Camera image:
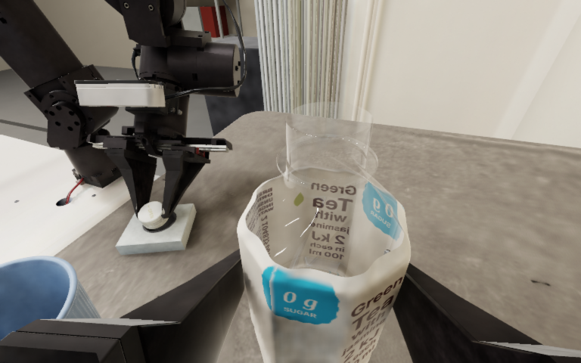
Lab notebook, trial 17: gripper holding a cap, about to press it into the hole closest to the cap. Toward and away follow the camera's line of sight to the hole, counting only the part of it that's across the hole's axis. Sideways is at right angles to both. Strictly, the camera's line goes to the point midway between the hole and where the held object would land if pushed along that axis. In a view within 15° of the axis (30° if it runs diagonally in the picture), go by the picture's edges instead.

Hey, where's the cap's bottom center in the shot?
(156, 218)
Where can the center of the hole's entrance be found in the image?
(159, 220)
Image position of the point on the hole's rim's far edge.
(156, 213)
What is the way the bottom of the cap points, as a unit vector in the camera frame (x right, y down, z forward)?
[0.05, 0.64, 0.77]
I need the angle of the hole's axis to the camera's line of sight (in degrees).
52°
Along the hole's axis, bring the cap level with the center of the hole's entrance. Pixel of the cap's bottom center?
(157, 221)
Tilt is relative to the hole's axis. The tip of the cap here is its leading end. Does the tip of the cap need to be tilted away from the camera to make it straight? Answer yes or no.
no
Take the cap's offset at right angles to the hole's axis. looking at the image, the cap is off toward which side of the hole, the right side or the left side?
the left side
